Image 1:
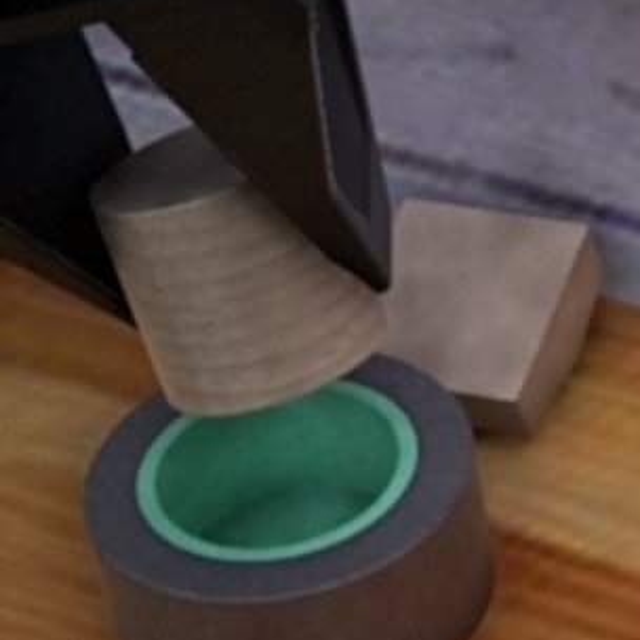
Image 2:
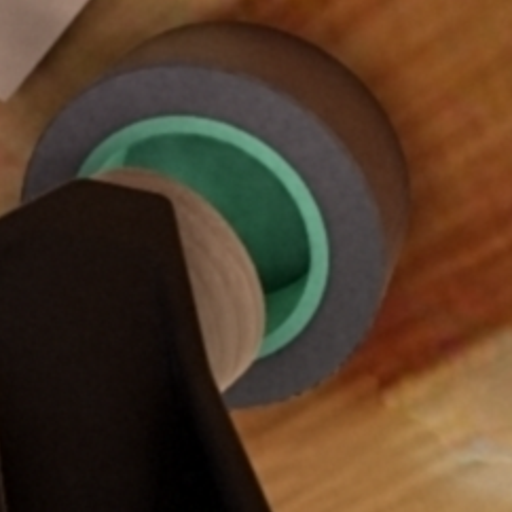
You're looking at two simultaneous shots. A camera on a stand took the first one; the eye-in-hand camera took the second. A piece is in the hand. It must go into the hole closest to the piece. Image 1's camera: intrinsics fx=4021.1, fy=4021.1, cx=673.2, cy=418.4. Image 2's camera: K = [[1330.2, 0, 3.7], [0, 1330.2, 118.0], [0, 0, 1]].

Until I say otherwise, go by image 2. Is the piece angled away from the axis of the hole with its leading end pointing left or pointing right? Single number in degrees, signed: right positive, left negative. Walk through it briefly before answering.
Leading end at (159, 277)
10 mm back along its center line: (111, 315)
If it were straight, that would be at (133, 313)
The difference has a component of 23.3 px left
At about 8.09 px/mm, that's 23.3 / 8.09 = 2.9 mm
Its tail end leans asin(2.9 / 10) = 17° that way, so its leading end points right
So: +17

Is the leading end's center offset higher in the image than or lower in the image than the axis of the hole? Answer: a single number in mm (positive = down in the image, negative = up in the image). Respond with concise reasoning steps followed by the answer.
Leading end at (159, 277), hole at (191, 244)
Gap along the axis ≈ 17.8 mm
Pushed straight in, it lands at (199, 223)
Its miss has a component of 22.4 px up in the image
Scale that way ≈ 6.62 px/mm
Offset = 22.4 / 6.62 = 3.4 mm
So: -3.4

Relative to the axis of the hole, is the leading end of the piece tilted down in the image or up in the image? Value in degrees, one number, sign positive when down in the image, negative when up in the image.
-7

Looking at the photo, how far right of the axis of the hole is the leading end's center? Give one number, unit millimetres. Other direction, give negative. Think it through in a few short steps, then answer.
Leading end at (159, 277), hole at (191, 244)
Gap along the axis ≈ 17.8 mm
Pushed straight in, it lands at (199, 223)
Its miss has a component of 6.5 px right
Scale that way ≈ 7.16 px/mm
Offset = 6.5 / 7.16 = 0.9 mm
So: +0.9
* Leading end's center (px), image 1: (280, 359)
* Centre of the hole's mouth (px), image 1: (277, 466)
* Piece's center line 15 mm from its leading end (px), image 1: (240, 256)
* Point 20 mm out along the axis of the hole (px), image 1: (250, 348)
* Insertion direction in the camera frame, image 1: [0.11, 0.77, 0.63]
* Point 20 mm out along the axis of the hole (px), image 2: (145, 308)
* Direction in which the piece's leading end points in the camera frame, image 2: [0.65, -0.38, 0.66]
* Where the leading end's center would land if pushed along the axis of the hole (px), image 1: (303, 464)
